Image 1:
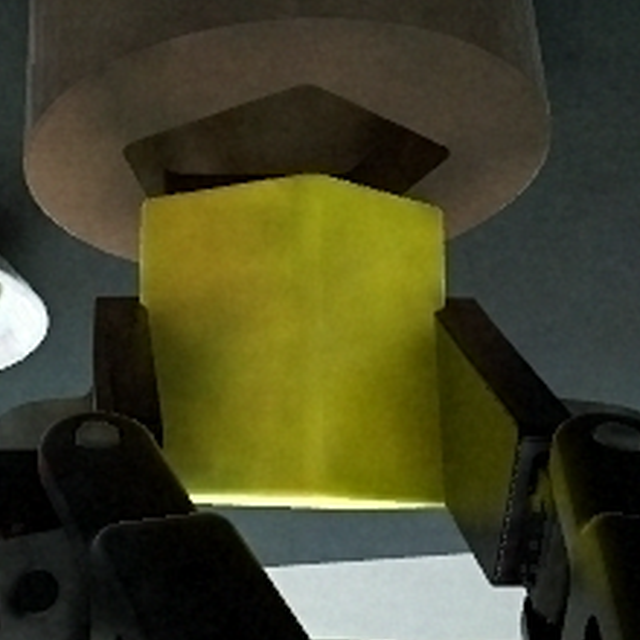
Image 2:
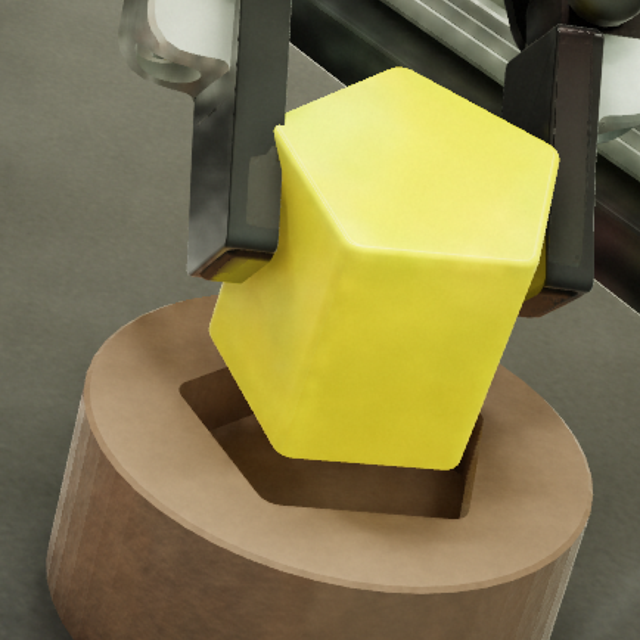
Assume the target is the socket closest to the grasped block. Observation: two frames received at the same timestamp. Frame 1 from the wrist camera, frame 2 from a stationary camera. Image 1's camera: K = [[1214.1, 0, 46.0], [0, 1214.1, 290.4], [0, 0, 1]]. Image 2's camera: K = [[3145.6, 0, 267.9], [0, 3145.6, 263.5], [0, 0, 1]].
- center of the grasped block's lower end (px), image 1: (284, 216)
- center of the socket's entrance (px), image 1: (278, 175)
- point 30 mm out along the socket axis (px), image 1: (288, 371)
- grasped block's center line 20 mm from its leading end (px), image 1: (284, 357)
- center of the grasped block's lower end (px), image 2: (351, 374)
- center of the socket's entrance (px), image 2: (341, 430)
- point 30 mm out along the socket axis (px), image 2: (390, 250)
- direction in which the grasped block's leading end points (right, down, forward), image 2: [-0.23, 0.72, 0.65]
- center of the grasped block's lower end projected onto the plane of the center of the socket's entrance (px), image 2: (338, 420)
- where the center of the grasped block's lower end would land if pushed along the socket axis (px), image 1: (281, 167)
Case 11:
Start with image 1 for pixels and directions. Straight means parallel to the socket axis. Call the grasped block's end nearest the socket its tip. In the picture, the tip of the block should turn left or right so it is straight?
left
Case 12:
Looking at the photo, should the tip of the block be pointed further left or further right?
It should be pointed further left.
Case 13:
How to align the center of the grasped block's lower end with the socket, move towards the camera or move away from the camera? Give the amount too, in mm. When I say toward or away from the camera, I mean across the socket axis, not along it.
2.4 mm away
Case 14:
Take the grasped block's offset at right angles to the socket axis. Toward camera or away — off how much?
2.4 mm toward the camera.
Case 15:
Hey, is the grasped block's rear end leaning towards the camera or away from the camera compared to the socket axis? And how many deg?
12° away
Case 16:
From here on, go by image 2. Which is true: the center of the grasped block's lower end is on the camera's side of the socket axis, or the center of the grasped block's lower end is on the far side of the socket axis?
far side
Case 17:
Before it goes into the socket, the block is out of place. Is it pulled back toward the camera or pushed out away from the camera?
Pushed out
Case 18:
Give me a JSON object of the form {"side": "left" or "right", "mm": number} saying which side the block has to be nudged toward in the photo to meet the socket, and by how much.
{"side": "right", "mm": 0.7}
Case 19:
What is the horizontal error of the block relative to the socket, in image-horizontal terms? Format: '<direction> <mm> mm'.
left 0.7 mm
